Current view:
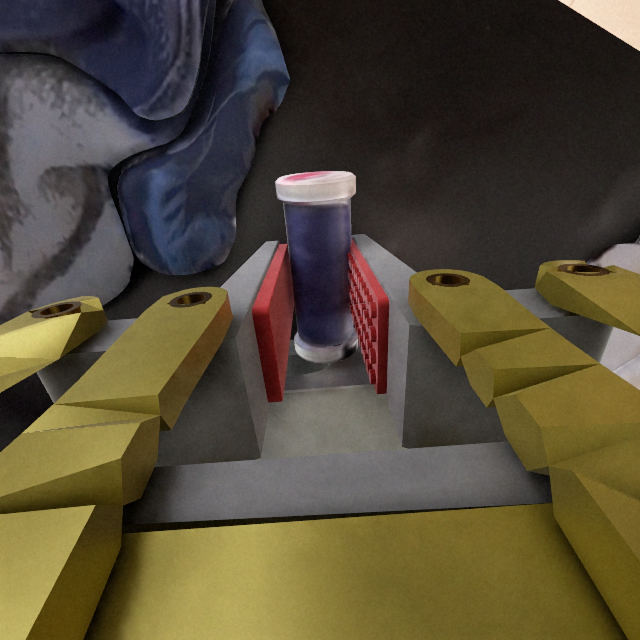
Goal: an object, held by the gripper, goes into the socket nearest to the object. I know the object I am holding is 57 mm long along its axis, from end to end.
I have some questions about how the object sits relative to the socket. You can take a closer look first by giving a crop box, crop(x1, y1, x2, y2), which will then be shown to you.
crop(110, 130, 460, 480)
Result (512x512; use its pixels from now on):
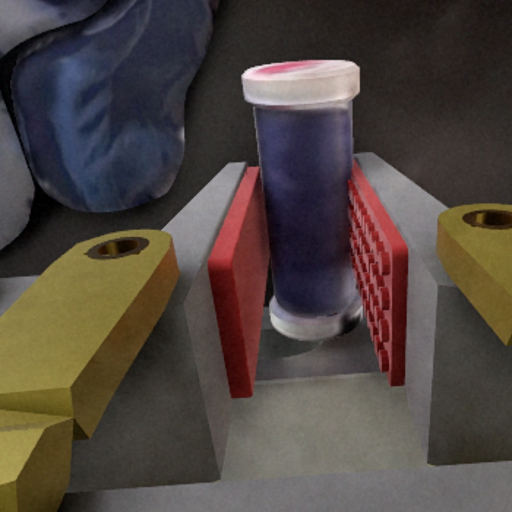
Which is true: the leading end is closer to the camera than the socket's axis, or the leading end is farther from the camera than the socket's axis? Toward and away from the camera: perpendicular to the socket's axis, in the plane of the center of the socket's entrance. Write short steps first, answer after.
Leading end at [316, 317], socket at [266, 342]
Gap along the axis ≈ 4.4 mm
Pushed straight in, it lands at [317, 334]
Its miss has a component of 5.0 px farther from the camera
Scale that way ≈ 1.16 px/mm
Offset = 5.0 / 1.16 = 4.3 mm
Final answer: Farther
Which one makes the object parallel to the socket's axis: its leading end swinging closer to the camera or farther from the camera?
Closer
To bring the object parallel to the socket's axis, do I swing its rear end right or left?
Right
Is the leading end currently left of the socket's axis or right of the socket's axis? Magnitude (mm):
Right, 12.8 mm
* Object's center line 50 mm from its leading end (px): [304, 111]
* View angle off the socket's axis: 73°
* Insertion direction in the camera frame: [0.06, 0.99, 0.16]
